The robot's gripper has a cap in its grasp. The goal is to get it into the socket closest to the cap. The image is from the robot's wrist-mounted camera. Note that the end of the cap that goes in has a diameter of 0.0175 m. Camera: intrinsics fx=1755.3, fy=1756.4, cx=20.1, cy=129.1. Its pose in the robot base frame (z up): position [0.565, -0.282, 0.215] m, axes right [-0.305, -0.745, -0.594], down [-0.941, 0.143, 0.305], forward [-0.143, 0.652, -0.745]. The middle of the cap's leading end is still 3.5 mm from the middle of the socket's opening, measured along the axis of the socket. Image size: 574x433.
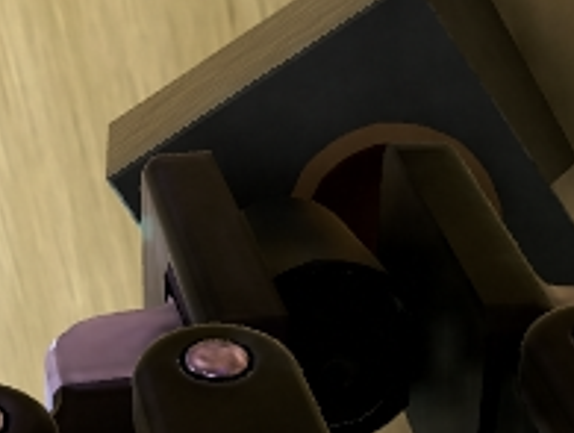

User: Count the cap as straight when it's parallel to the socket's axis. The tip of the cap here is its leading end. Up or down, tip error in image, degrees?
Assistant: Up 7°
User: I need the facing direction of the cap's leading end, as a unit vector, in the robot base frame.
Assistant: [0.14, 0.62, -0.77]
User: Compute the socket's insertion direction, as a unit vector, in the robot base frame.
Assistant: [0.00, 0.58, -0.82]
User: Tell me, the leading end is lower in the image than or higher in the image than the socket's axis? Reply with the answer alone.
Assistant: Lower
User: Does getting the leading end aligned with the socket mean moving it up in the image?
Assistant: Yes
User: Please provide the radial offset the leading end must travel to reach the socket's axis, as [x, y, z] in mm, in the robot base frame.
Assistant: [-0.4, -10.0, -7.1]
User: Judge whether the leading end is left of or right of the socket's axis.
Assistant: Left
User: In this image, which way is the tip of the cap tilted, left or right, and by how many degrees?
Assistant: Left, 6 degrees
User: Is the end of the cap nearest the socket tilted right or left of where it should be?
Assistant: left
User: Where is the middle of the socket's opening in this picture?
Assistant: (392, 228)
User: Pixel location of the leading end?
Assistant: (281, 266)
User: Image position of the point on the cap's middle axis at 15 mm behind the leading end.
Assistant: (310, 322)
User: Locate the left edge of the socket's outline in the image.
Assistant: (304, 227)
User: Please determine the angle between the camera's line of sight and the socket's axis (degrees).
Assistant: 15
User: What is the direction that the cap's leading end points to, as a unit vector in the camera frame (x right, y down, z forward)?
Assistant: [-0.04, -0.28, 0.96]
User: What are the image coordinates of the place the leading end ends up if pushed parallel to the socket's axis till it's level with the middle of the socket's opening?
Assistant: (278, 258)
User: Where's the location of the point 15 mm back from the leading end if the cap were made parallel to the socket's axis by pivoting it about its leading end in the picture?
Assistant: (295, 305)
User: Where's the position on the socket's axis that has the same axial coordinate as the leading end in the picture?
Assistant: (398, 236)
